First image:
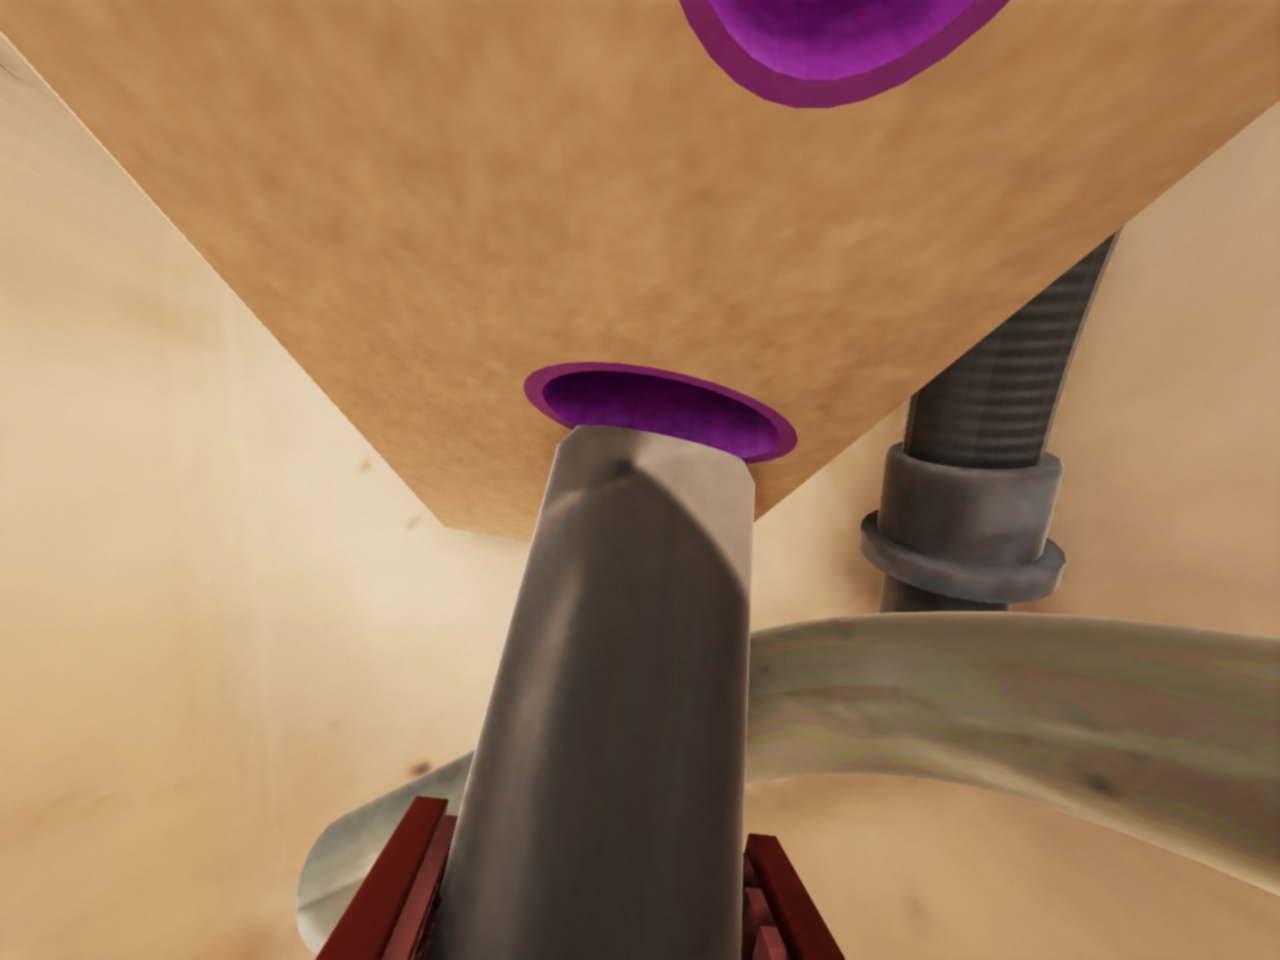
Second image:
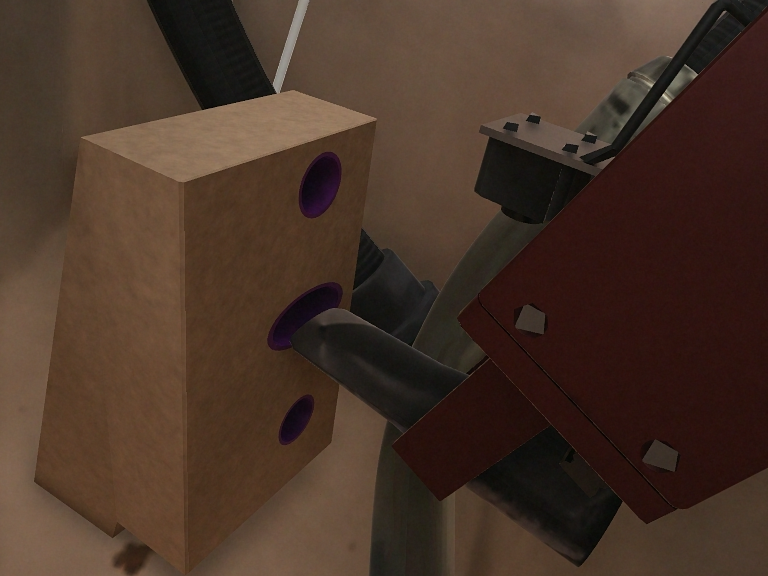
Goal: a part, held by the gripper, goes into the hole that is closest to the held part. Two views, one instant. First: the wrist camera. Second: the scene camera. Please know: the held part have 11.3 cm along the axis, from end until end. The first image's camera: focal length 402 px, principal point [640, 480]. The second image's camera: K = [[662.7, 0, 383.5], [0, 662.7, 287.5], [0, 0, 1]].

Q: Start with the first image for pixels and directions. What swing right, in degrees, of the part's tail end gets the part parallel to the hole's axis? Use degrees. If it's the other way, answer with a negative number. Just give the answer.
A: 1

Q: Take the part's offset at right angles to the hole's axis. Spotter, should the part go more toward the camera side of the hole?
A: Yes

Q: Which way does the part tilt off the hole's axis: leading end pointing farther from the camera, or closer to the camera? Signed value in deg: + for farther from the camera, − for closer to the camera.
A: -7

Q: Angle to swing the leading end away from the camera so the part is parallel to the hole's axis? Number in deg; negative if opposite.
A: 7
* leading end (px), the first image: [661, 445]
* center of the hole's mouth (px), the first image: [663, 420]
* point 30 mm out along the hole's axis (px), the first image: [635, 625]
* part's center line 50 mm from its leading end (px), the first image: [603, 833]
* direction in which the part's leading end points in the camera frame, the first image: [0.15, -0.93, 0.32]
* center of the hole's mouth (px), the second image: [307, 315]
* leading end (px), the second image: [314, 324]
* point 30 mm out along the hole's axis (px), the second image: [377, 351]
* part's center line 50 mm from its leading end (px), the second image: [430, 401]
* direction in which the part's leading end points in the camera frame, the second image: [-0.81, -0.49, 0.33]
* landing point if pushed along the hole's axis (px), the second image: [308, 321]
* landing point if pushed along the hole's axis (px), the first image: [663, 431]

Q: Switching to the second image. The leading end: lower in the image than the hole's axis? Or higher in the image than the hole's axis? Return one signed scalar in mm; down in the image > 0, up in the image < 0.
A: 1.8

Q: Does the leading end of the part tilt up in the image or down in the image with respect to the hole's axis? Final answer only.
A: up

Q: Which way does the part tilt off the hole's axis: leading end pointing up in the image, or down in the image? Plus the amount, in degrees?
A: up, 6°
